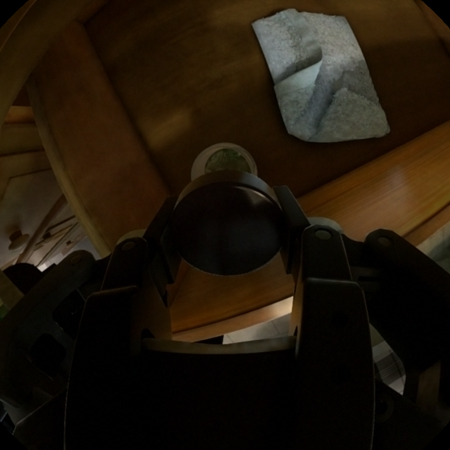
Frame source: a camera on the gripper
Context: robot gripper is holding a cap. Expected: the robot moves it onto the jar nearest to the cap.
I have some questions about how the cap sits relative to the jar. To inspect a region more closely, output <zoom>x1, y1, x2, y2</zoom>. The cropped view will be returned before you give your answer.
<zoom>130, 80, 330, 280</zoom>
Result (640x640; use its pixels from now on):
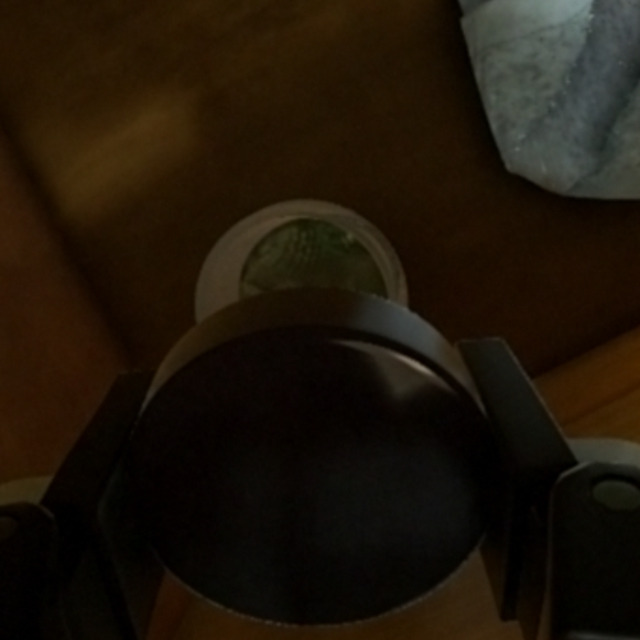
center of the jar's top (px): [295, 308]
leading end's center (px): [312, 446]
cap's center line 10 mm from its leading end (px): [312, 494]
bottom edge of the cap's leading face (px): [312, 568]
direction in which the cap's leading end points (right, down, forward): [0.02, -0.58, 0.81]
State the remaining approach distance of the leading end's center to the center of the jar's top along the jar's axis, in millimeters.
Hard to tell when looking along the axis: roughly 32 to 45 mm. A look from the side would settle it.
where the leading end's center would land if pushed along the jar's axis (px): [333, 380]
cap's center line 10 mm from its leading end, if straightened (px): [304, 473]
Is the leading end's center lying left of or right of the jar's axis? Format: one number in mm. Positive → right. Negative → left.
7
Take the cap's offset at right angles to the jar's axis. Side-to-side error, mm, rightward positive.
7 mm
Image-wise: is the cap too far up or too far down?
Too far down
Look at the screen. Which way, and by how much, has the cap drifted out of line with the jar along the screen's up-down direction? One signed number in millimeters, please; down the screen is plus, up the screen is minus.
+13 mm
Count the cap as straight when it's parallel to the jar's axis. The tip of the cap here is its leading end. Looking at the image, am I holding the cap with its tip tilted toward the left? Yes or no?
Yes
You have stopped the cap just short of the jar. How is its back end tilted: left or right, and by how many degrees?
Right, 5°
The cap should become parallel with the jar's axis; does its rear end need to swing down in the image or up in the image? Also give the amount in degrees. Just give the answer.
16° up
